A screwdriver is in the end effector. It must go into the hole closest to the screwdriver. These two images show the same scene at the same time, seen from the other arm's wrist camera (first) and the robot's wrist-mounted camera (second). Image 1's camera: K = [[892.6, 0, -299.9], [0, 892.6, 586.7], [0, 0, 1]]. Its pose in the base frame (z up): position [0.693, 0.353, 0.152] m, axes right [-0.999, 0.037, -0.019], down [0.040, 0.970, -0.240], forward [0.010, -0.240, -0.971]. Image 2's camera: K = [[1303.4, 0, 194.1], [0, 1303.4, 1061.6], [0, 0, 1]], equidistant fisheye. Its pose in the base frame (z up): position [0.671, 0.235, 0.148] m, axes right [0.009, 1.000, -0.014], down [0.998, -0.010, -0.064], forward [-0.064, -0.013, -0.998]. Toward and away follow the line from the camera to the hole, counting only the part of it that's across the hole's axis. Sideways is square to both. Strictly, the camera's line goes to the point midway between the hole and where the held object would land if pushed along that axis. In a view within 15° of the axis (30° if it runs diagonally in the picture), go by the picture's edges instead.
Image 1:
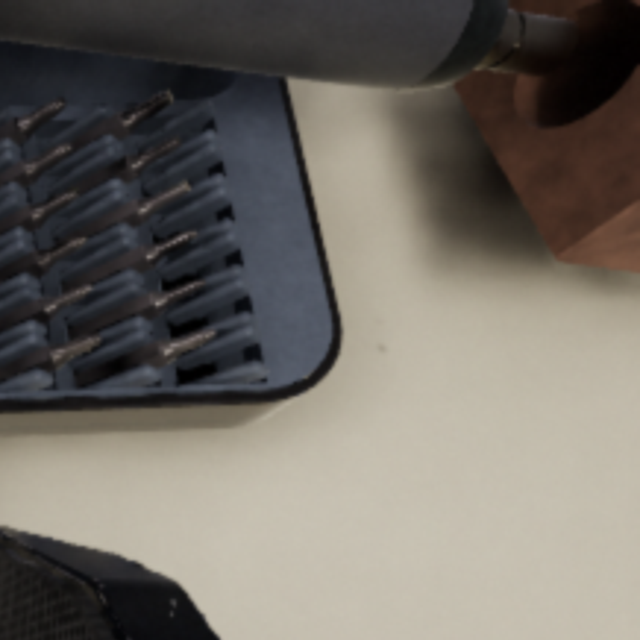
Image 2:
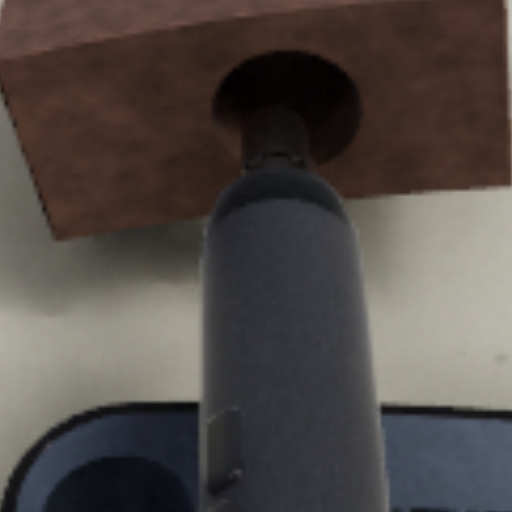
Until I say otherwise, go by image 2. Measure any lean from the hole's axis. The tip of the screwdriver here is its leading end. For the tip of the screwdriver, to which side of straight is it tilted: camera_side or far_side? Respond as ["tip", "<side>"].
["tip", "camera_side"]
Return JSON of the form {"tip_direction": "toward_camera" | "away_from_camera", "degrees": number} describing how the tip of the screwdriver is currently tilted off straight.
{"tip_direction": "toward_camera", "degrees": 3}
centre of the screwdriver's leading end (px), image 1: (553, 48)
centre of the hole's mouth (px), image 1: (577, 65)
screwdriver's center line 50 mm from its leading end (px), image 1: (271, 7)
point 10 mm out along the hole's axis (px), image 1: (527, 55)
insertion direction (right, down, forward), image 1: [0.97, 0.02, 0.22]
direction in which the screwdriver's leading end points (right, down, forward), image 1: [0.98, 0.02, 0.17]
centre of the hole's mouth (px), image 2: (287, 112)
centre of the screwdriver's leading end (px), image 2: (273, 129)
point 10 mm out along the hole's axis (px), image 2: (292, 155)
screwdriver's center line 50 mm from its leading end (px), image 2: (290, 434)
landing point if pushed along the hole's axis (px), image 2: (271, 109)
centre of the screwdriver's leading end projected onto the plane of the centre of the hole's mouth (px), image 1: (577, 53)
